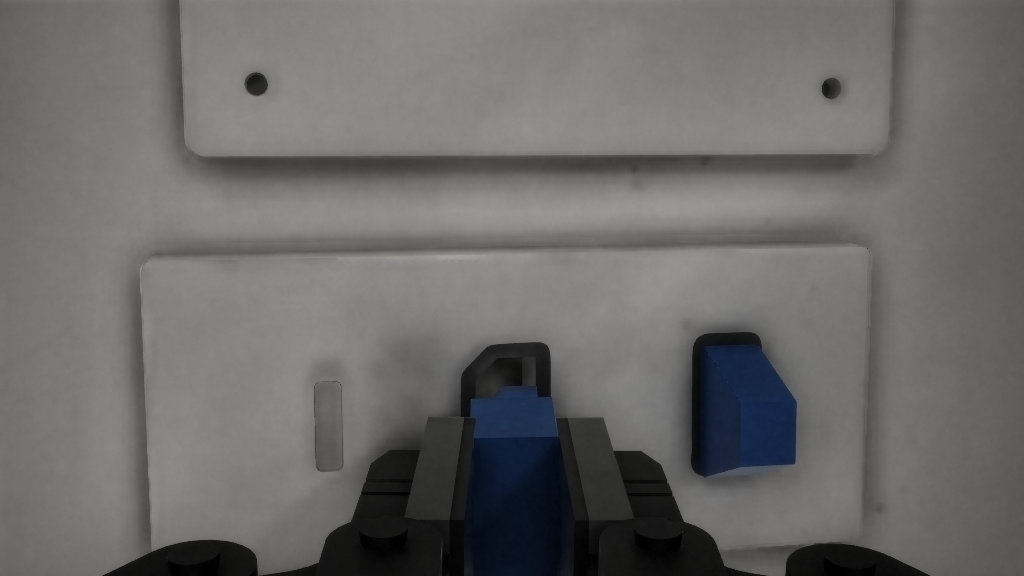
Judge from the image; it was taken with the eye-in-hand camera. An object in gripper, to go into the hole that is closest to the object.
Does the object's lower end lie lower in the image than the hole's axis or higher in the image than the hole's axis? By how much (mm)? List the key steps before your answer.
Leading end at (512, 440), hole at (506, 415)
Gap along the axis ≈ 1.5 mm
Pushed straight in, it lands at (510, 437)
Its miss has a component of 22.3 px toward the bottom of the picture
Scale that way ≈ 6.18 px/mm
Offset = 22.3 / 6.18 = 3.6 mm
=> lower, 3.6 mm
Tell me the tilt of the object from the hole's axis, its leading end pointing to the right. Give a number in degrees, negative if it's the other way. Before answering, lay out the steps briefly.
Leading end at (512, 440)
20 mm back along its center line: (514, 489)
If it were straight, that would be at (538, 476)
The difference has a component of 24.0 px to the left
At about 7.02 px/mm, that's 24.0 / 7.02 = 3.4 mm
Its rear end leans asin(3.4 / 20) = 10° that way, so its leading end points to the right
=> 10
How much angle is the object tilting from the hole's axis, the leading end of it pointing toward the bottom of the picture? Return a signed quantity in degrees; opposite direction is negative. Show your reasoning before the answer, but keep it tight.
Leading end at (512, 440)
20 mm back along its center line: (514, 489)
If it were straight, that would be at (538, 476)
The difference has a component of 13.4 px toward the bottom of the picture
At about 6.94 px/mm, that's 13.4 / 6.94 = 1.9 mm
Its rear end leans asin(1.9 / 20) = 5° that way, so its leading end points toward the top of the picture
=> -5
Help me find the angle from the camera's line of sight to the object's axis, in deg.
20°
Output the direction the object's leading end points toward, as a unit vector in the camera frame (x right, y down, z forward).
[-0.01, -0.22, 0.98]
